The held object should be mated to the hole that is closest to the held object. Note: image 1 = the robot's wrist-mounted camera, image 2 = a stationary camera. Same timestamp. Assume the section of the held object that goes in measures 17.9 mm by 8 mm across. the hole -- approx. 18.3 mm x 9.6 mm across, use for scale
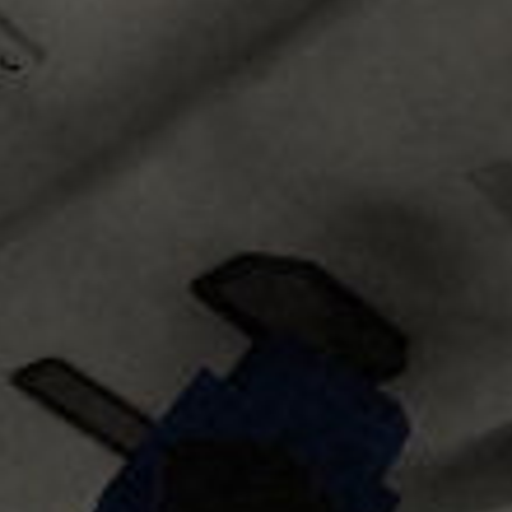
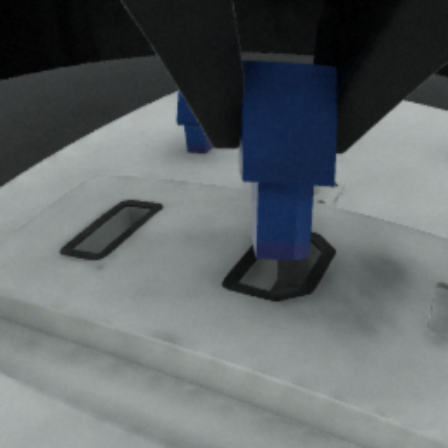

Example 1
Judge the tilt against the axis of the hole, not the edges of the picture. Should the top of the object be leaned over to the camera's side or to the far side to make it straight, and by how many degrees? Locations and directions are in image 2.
To the camera's side, 18.6 degrees.

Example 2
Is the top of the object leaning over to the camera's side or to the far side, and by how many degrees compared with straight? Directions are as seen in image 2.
To the far side, 18.6 degrees.

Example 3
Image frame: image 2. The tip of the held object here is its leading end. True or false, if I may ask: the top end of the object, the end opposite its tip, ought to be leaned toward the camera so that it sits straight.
True

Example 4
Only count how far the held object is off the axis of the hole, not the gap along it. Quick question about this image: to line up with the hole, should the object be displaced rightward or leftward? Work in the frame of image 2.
It should be displaced rightward.

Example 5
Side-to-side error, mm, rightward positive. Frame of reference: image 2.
-1 mm

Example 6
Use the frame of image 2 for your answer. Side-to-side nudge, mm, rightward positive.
1 mm

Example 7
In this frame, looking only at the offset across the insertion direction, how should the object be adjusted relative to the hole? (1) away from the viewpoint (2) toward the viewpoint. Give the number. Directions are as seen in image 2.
1

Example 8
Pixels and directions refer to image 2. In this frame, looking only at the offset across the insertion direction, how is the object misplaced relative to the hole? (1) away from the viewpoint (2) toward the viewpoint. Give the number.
2
